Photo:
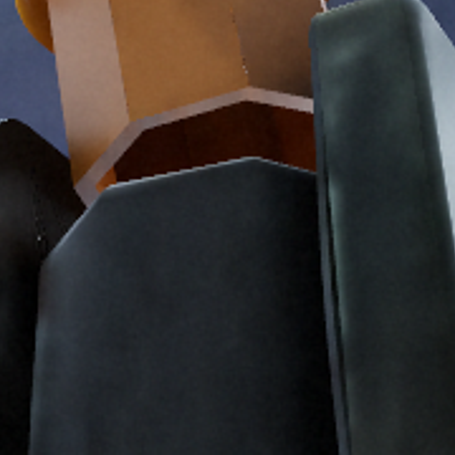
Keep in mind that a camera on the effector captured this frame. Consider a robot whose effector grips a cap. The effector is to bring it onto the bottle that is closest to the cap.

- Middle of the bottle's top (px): [226, 175]
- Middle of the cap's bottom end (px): [235, 251]
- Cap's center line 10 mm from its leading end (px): [240, 386]
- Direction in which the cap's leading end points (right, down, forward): [-0.04, -0.77, 0.64]
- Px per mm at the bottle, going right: 13.8
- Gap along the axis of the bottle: 6 mm
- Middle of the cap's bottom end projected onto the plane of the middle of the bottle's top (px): [219, 176]
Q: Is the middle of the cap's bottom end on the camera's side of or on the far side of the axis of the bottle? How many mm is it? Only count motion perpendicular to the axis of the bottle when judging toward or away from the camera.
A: 0 mm
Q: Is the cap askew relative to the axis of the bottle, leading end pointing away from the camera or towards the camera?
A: Away
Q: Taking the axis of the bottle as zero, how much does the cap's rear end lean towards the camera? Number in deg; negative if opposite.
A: +1.6
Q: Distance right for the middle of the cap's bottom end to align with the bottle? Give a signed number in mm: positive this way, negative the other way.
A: 0
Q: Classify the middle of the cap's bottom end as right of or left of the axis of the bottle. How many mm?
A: 0 mm
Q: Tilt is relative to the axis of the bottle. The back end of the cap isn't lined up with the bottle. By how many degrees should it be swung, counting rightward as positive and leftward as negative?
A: +8.4°
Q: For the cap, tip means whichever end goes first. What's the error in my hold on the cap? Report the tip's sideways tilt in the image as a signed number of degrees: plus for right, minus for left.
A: 8.4°
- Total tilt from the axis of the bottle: 8.6°
